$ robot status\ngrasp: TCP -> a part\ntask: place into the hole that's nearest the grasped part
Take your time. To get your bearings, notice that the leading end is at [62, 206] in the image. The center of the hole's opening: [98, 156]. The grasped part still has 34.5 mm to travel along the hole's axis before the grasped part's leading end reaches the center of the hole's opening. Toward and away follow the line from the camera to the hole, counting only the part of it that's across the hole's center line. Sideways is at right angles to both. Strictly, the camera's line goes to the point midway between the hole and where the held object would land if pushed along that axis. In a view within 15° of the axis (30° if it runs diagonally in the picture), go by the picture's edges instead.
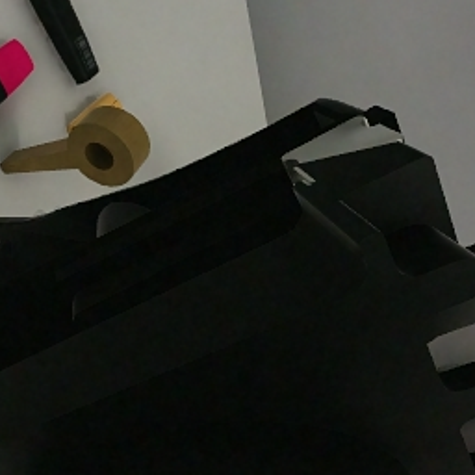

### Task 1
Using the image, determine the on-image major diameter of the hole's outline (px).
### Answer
33
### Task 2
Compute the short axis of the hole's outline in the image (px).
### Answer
22
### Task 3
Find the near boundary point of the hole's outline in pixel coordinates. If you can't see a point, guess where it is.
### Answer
[106, 147]
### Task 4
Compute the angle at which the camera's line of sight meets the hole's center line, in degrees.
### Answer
47.9
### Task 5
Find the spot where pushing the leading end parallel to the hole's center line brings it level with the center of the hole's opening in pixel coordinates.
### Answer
[104, 158]
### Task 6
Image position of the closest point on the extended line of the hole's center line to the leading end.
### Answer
[56, 204]
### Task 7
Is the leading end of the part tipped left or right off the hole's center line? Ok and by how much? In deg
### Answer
1.5° right
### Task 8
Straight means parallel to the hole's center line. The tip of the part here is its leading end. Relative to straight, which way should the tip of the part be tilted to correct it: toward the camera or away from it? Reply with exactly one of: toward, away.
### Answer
away
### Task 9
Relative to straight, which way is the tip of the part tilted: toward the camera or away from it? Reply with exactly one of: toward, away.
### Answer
toward
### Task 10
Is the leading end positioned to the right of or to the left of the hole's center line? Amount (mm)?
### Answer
2.4 mm right
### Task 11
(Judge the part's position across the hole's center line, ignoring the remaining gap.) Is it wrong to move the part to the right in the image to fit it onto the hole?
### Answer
Yes
